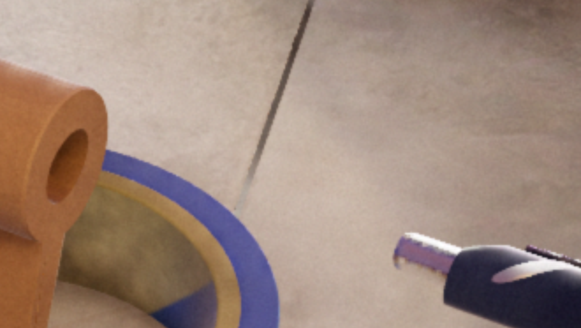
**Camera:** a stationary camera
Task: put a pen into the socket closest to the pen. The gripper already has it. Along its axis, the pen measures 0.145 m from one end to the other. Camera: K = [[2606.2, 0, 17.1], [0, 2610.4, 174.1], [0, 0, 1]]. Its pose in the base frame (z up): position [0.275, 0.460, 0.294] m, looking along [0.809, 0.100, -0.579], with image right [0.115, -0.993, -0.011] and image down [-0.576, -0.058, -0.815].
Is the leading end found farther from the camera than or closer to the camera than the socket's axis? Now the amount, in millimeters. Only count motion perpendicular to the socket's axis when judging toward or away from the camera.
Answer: Farther, 2.6 mm

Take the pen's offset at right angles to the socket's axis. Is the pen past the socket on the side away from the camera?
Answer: Yes

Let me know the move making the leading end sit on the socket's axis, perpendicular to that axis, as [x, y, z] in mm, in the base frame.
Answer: [-4.5, 2.1, -1.9]

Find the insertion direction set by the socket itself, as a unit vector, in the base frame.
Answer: [0.43, 0.90, 0.00]

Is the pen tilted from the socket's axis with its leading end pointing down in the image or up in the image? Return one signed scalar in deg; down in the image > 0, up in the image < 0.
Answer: 0

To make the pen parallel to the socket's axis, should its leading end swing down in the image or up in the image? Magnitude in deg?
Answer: 0°

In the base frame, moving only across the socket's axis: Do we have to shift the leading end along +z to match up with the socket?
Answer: No

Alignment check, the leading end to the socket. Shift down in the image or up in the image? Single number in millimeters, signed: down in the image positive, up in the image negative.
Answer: 4.6

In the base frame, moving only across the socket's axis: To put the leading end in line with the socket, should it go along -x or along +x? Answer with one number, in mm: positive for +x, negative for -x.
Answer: -4.5

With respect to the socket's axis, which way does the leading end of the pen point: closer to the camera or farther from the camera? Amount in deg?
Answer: Closer, 1°

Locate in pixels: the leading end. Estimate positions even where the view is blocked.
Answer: (397, 248)

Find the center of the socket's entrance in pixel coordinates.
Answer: (67, 166)

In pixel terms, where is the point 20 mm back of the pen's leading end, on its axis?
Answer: (520, 292)

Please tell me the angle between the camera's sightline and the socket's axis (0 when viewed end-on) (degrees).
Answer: 65°

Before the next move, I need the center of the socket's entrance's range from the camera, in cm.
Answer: 41.8 cm

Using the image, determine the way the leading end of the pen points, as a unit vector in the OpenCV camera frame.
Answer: [-0.85, -0.31, 0.43]

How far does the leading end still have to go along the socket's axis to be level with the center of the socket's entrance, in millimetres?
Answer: 55.7 mm

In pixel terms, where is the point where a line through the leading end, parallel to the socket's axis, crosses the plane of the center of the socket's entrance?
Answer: (83, 141)

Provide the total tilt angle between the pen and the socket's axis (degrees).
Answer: 1°
